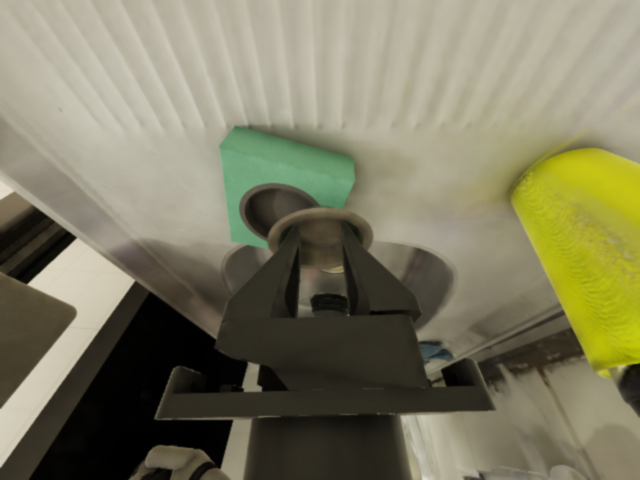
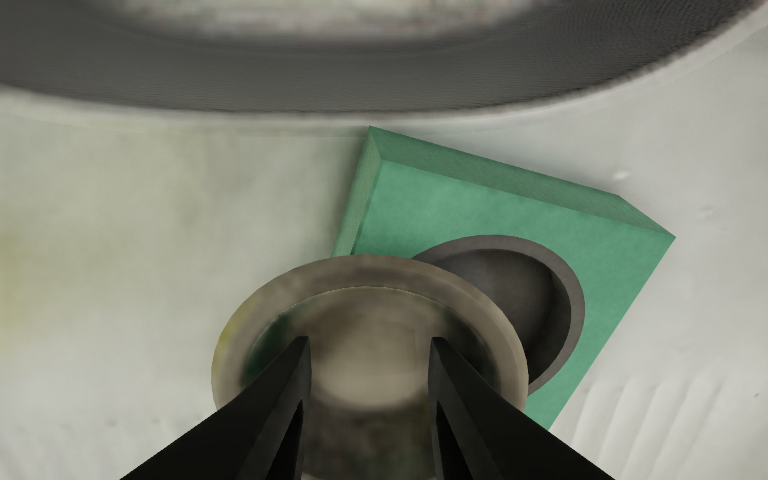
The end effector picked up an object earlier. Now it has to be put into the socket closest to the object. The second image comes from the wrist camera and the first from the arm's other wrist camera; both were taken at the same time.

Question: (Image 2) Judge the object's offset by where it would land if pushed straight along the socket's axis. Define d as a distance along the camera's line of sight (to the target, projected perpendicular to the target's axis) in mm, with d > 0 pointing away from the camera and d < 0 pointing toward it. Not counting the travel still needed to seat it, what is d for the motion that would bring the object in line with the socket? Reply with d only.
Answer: 9
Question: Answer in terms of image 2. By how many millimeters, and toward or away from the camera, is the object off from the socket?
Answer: 9 mm toward the camera.
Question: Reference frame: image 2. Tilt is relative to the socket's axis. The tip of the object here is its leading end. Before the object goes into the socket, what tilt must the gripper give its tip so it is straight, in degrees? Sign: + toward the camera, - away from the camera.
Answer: +6°
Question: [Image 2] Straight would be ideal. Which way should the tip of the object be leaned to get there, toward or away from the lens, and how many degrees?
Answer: Toward the lens, 6°
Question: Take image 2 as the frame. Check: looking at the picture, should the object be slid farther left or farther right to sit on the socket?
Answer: Farther right
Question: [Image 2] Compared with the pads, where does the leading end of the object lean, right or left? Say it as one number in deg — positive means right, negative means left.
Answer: 1
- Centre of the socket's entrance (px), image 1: (282, 219)
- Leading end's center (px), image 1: (319, 225)
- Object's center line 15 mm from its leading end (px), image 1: (320, 242)
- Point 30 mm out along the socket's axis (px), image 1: (273, 252)
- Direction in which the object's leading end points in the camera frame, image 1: [-0.05, -0.81, 0.59]
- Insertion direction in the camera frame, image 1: [0.08, -0.76, 0.65]
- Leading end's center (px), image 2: (371, 349)
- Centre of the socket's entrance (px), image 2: (472, 337)
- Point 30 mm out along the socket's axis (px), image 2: (511, 430)
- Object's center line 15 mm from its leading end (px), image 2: (370, 390)
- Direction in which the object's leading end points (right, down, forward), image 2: [0.00, -0.41, 0.91]
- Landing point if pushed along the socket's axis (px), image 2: (370, 339)
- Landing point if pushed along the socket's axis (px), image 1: (320, 221)
